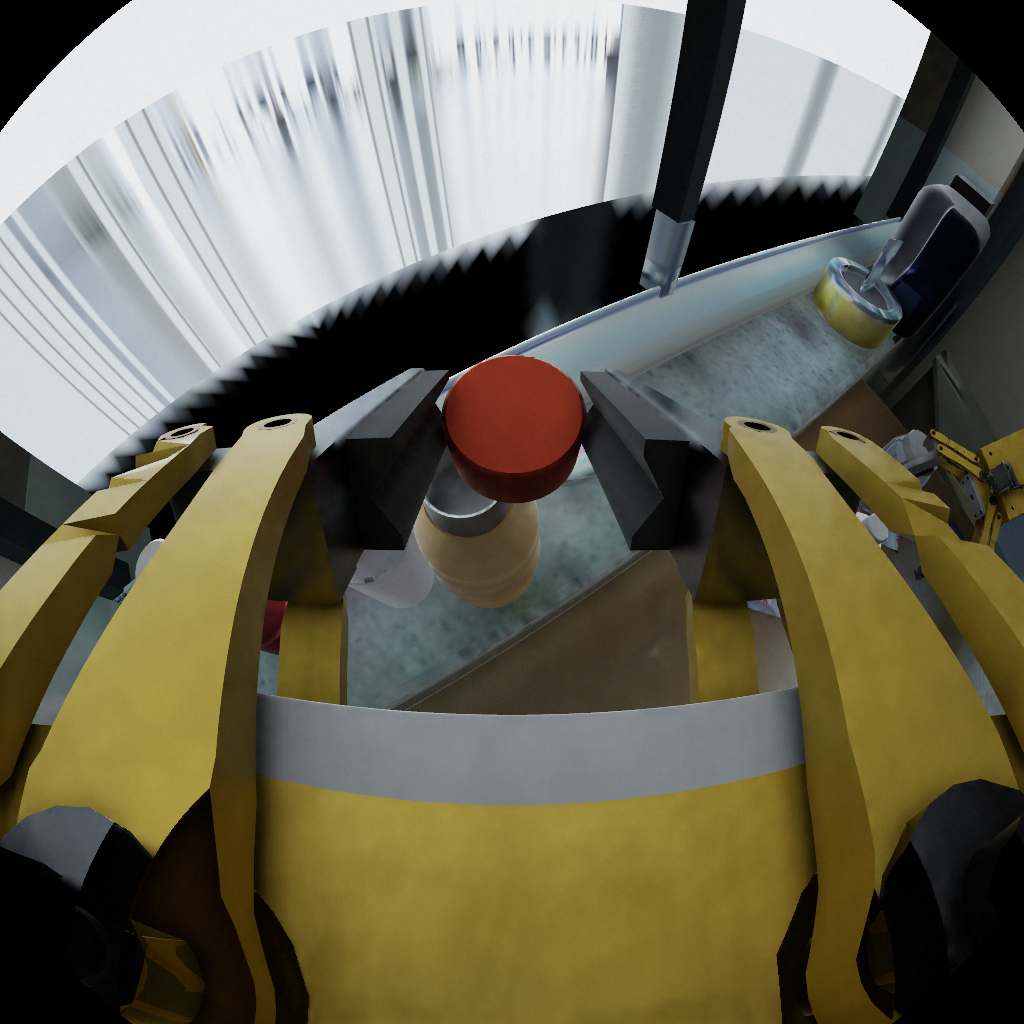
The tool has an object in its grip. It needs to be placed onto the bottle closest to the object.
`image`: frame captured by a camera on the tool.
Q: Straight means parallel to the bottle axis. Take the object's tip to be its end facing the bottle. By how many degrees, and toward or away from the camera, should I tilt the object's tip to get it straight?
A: 5 degrees, toward the camera.

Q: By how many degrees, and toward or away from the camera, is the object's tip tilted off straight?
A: 5 degrees, away from the camera.

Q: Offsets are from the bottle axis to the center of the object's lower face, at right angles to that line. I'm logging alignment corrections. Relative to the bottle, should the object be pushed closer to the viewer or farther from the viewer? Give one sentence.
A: It should be pushed farther from the viewer.

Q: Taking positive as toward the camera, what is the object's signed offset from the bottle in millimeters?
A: +6.2 mm

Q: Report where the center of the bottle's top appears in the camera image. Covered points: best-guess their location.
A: (462, 475)

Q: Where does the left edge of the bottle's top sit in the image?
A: (415, 483)

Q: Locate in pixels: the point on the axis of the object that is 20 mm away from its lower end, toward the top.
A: (513, 409)

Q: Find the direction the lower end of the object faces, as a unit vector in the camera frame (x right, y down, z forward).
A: [0.02, 0.29, 0.96]

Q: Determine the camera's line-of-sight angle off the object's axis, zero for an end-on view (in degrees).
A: 26°

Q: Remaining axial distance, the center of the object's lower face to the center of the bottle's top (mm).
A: 27.8 mm

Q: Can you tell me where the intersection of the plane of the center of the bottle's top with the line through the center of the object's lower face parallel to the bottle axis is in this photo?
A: (516, 481)
